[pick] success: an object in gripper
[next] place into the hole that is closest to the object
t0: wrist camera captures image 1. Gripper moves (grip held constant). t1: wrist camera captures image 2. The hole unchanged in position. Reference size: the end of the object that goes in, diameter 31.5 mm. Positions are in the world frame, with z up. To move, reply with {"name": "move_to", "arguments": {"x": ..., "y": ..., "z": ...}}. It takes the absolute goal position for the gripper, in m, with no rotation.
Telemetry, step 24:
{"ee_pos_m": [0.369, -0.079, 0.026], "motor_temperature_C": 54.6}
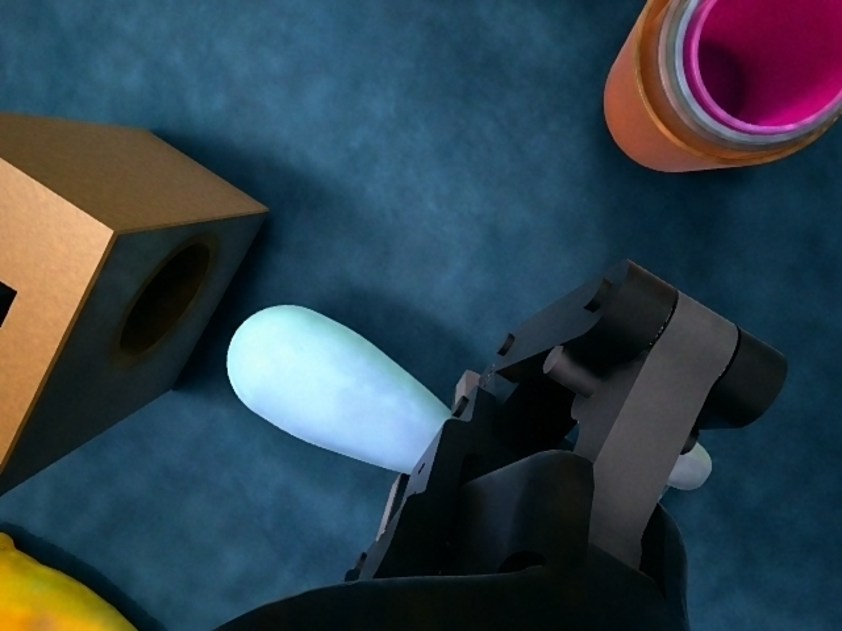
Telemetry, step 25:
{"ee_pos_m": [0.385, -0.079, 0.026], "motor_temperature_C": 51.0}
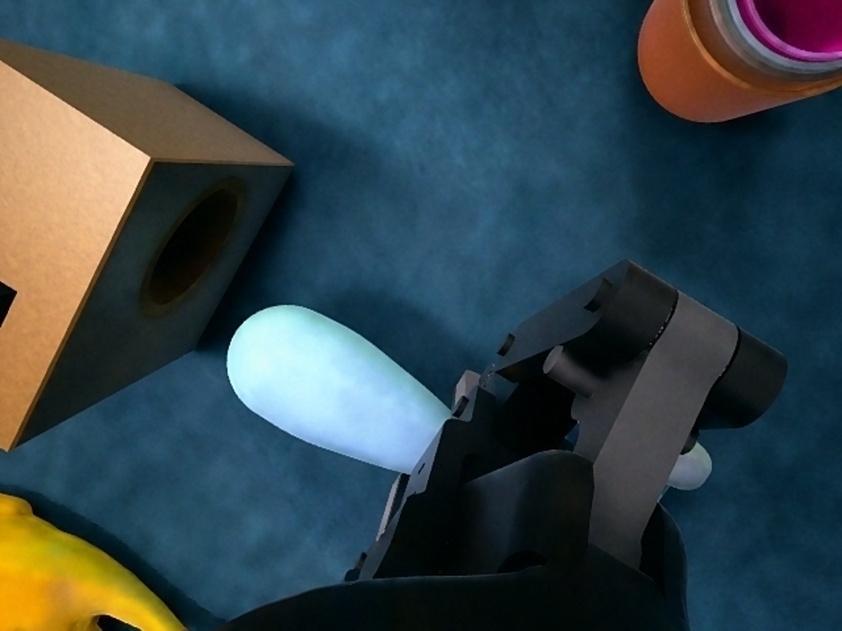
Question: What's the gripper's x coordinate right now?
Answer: 0.385
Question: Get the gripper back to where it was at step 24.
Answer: {"name": "move_to", "arguments": {"x": 0.369, "y": -0.079, "z": 0.026}}
